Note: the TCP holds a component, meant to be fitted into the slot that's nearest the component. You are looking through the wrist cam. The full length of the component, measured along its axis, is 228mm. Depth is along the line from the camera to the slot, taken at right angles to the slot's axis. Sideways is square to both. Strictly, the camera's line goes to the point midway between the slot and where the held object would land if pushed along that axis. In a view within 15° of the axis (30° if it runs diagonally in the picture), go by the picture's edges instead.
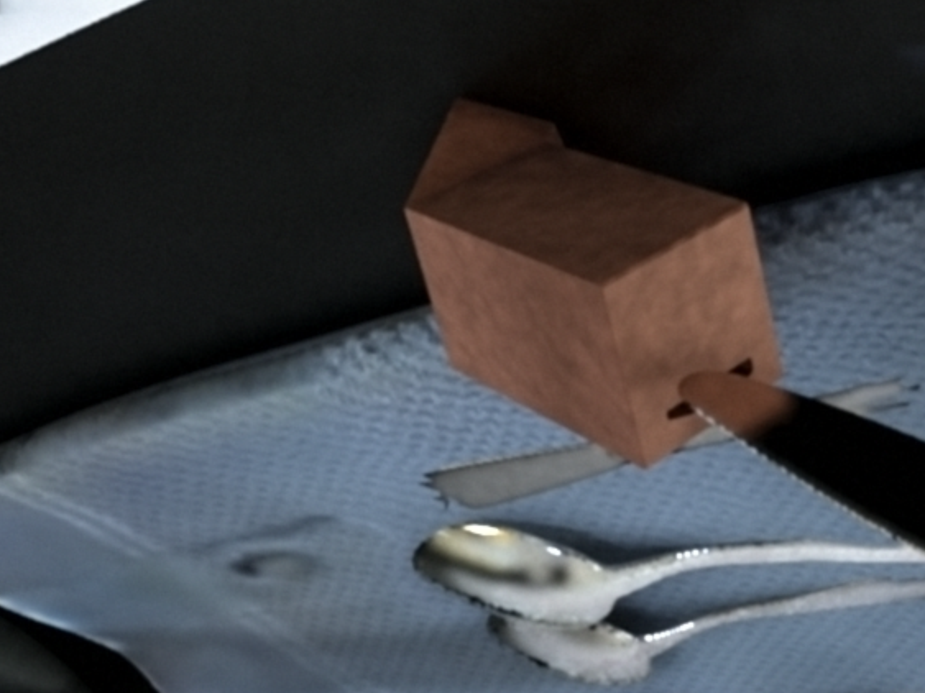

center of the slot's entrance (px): [711, 393]
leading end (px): [685, 378]
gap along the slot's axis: 4 mm
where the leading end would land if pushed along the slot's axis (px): [671, 371]

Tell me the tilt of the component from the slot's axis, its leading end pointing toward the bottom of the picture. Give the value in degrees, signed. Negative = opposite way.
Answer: -1.2

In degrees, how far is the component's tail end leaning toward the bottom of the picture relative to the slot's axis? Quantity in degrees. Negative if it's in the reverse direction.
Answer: +1.2

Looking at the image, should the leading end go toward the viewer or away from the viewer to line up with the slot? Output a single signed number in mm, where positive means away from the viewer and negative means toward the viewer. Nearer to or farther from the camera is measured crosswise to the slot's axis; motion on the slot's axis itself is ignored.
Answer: +10

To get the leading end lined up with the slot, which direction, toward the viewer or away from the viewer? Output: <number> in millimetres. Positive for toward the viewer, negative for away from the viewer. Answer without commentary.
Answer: -10

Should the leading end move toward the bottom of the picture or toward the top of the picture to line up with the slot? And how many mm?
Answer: down, 1 mm
